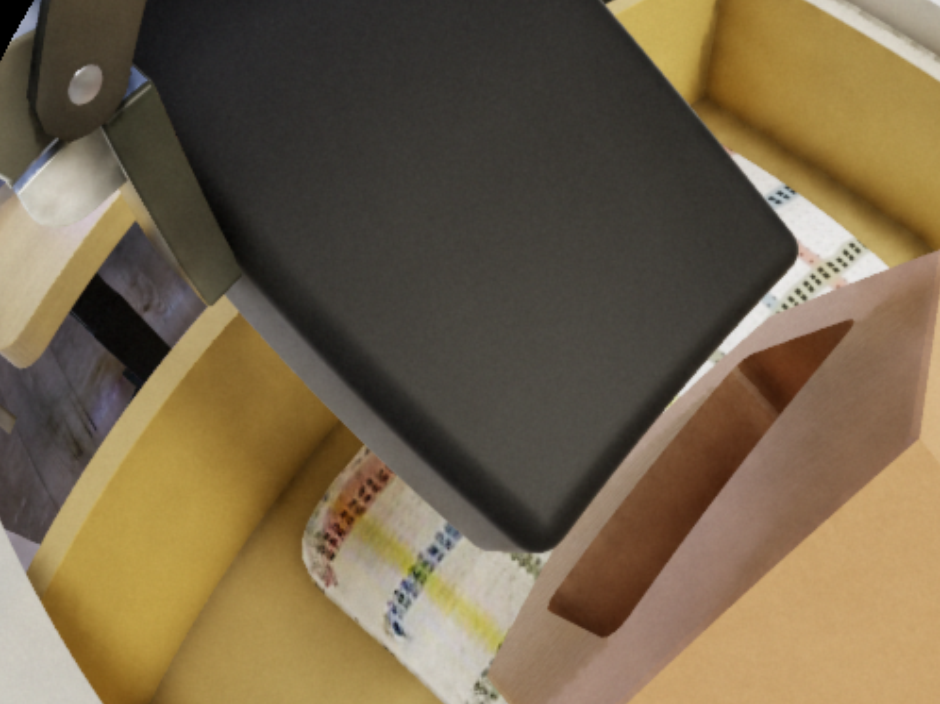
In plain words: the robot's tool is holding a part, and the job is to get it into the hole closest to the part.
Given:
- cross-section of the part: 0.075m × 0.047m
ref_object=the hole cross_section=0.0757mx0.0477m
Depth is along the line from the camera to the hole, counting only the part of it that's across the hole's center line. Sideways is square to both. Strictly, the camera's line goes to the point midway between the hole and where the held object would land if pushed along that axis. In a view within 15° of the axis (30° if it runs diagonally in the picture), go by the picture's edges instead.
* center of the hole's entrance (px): [688, 465]
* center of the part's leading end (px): [639, 405]
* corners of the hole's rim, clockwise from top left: [742, 357], [863, 314], [611, 642], [543, 608]
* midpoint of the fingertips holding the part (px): [397, 130]
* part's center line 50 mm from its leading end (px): [460, 212]
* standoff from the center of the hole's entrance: 16 mm
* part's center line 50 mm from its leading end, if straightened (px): [460, 214]
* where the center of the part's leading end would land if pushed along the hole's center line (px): [695, 461]
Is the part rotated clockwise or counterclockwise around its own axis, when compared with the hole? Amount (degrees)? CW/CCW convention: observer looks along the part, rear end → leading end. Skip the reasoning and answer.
counterclockwise, 3 degrees
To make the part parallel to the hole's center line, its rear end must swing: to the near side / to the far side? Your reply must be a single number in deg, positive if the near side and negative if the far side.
-1
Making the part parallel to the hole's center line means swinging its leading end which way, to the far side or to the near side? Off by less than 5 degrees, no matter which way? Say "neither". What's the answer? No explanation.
neither
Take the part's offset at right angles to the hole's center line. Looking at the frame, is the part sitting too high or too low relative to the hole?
Too high
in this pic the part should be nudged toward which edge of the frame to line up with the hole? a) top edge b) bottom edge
b
